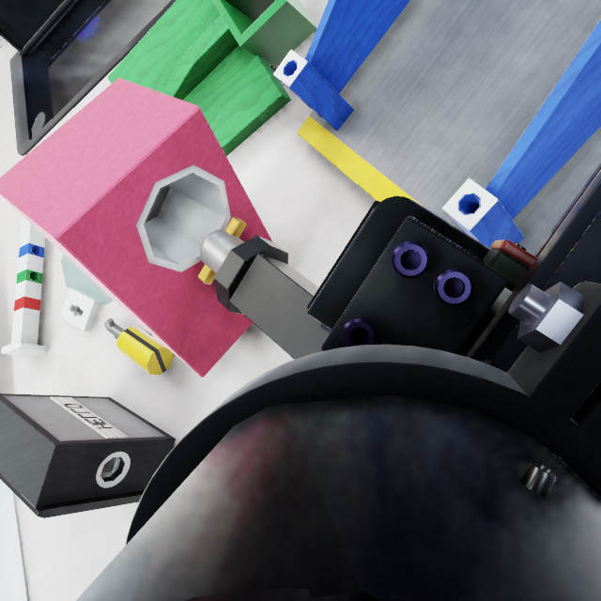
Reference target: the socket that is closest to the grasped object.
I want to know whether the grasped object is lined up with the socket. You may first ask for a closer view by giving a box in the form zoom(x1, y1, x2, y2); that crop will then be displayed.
zoom(100, 150, 380, 430)
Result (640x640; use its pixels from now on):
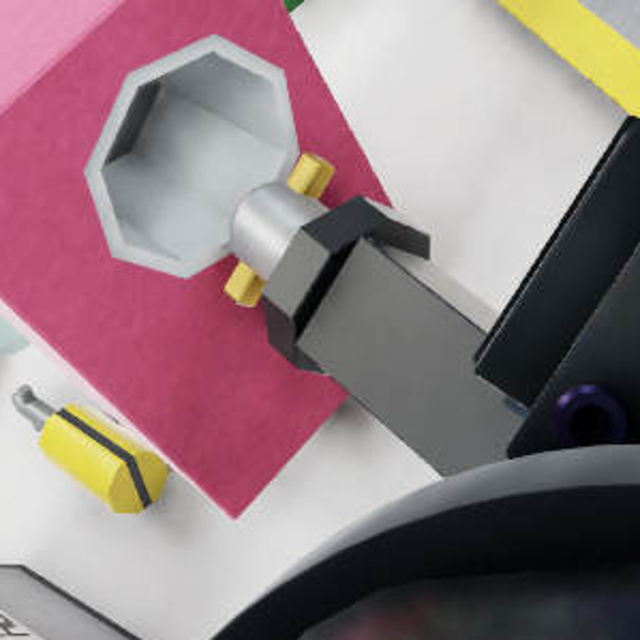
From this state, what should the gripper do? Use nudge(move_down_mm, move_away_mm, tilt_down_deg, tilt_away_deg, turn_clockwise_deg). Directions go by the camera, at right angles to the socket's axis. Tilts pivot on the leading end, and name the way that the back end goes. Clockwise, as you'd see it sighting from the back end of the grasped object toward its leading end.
nudge(-2.7, -16.3, -7, -5, 0)
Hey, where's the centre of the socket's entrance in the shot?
[200, 161]
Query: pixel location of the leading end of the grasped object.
[263, 217]
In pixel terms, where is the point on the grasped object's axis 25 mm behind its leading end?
[356, 294]
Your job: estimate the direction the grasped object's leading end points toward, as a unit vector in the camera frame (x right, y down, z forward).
[-0.68, -0.54, 0.49]
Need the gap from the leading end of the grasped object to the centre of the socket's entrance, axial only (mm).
2
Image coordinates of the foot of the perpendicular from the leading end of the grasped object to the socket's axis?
[206, 165]
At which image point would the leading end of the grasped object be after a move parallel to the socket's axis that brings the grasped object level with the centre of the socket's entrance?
[256, 213]
